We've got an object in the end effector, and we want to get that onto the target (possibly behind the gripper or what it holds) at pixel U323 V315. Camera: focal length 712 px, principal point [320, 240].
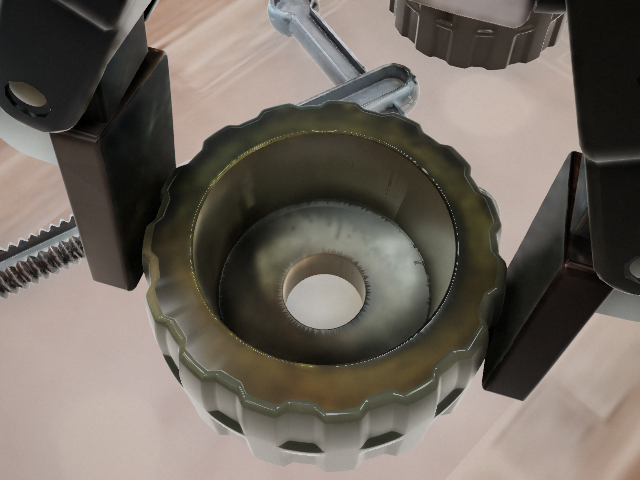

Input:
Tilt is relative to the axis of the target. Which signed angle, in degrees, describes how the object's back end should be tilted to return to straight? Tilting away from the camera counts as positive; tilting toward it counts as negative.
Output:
+2.7°
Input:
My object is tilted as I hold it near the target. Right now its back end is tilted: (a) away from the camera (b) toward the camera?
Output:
b
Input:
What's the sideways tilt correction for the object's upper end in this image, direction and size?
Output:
Right, 1.5°
